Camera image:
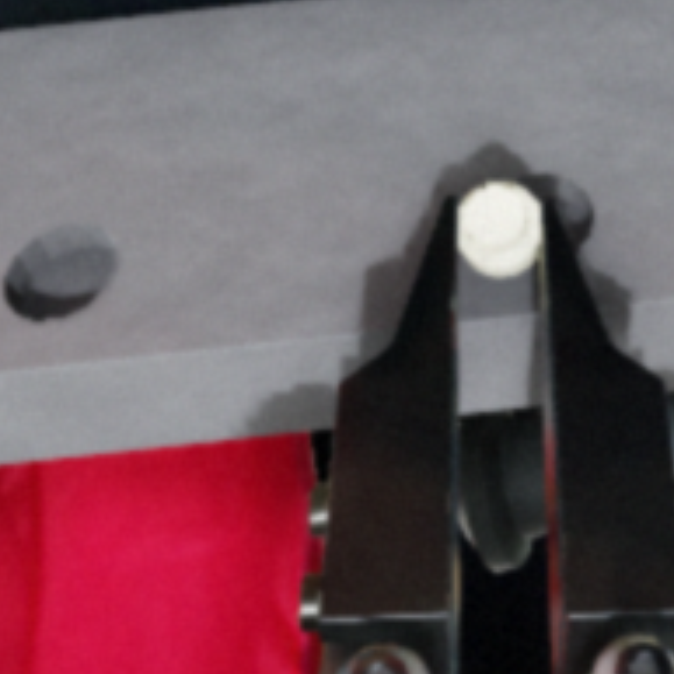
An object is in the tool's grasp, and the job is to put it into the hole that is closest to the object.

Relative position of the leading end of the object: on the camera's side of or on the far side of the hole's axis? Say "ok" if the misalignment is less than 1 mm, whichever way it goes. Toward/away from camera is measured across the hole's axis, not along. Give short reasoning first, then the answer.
Leading end at (503, 235), hole at (538, 218)
Gap along the axis ≈ 4.2 mm
Pushed straight in, it lands at (507, 252)
Its miss has a component of 26.7 px towards the camera
Scale that way ≈ 5.9 px/mm
Offset = 26.7 / 5.9 = 4.5 mm
=> Camera's side
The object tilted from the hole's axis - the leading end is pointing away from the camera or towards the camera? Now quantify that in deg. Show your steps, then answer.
If it were straight, the object would be seen about 35° from end-on
It's seen about 16° from end-on
Its back end leans 35 - 16 = 19° towards the camera, so its leading end points away from the camera
=> Away, 19°
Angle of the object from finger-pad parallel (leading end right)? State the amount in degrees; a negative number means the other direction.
7
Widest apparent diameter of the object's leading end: 87 px
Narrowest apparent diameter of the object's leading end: 82 px
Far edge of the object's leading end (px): (494, 194)
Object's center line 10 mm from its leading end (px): (494, 215)
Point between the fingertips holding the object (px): (499, 198)
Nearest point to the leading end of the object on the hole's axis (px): (535, 201)
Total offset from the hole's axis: 6.9 mm
